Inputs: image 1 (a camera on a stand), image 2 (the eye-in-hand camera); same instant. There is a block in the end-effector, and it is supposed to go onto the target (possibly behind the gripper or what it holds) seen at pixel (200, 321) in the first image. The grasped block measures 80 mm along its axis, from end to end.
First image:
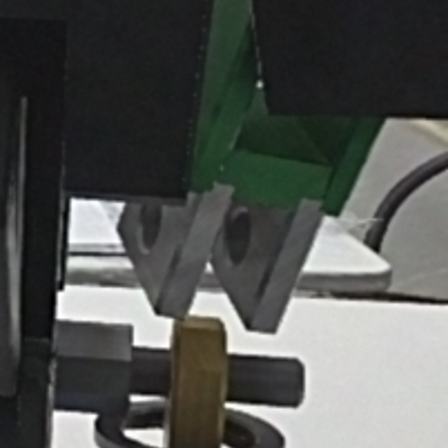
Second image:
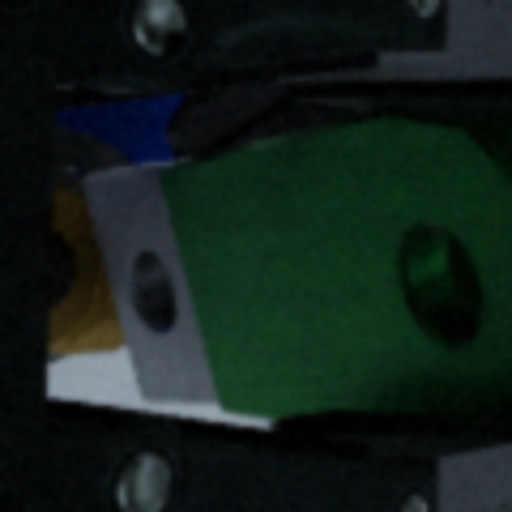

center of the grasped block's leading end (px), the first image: (191, 282)
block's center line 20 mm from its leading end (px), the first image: (234, 170)
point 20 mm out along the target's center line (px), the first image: (207, 197)
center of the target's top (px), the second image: (137, 285)
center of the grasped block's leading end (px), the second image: (205, 268)
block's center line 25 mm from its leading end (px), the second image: (328, 262)
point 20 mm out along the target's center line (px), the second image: (271, 324)
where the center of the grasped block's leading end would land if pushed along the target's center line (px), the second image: (159, 255)
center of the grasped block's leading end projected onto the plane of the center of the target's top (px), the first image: (189, 326)
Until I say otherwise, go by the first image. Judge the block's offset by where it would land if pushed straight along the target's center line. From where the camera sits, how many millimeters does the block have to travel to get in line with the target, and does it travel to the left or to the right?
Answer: 2 mm, to the right
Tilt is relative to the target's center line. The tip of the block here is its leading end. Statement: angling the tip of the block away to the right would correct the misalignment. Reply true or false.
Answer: true
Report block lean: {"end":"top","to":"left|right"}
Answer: {"end":"top","to":"right"}
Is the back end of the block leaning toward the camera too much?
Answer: Yes
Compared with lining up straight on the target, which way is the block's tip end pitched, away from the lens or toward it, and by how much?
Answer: Away from the lens, 13°
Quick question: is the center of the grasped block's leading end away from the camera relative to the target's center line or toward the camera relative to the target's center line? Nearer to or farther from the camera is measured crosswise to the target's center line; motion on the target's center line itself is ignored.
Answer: toward
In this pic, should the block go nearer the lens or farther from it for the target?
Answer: Farther
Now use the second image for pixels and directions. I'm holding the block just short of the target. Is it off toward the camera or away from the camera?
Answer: It's off away from the camera.
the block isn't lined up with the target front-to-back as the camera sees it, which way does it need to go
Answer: forward, toward the camera
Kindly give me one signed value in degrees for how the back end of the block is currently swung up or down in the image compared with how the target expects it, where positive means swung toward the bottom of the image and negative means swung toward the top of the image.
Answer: -9°
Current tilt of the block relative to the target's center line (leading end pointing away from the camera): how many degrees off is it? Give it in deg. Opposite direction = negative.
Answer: +18
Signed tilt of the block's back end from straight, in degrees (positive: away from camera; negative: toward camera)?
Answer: -18°
